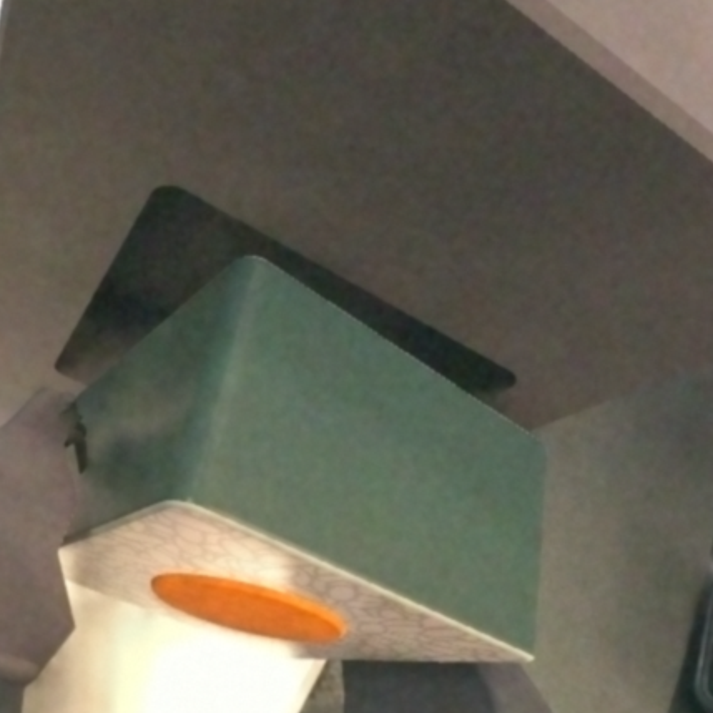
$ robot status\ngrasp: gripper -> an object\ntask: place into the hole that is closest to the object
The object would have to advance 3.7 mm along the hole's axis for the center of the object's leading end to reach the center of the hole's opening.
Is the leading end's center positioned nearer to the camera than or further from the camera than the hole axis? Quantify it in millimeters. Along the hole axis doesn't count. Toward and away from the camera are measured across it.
0.4 mm nearer
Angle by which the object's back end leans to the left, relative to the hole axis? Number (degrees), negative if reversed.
0
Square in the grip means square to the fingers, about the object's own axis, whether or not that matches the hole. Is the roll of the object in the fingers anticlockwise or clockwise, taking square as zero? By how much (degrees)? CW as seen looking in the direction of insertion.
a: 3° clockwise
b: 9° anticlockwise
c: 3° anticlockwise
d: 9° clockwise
c
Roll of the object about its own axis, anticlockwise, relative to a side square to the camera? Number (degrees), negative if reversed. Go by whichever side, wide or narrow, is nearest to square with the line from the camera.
-32
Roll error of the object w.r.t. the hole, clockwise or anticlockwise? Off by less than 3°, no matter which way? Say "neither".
Clockwise
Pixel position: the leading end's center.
[292, 412]
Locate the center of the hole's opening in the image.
[255, 374]
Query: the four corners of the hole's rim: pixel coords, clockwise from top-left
[160, 176], [527, 380], [307, 481], [51, 370]
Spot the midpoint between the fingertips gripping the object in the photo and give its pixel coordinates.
[243, 513]
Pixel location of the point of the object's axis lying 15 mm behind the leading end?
[262, 544]
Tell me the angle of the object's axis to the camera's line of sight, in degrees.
62
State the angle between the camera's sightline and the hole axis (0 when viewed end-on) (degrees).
59
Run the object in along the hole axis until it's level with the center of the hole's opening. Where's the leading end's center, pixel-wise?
[299, 382]
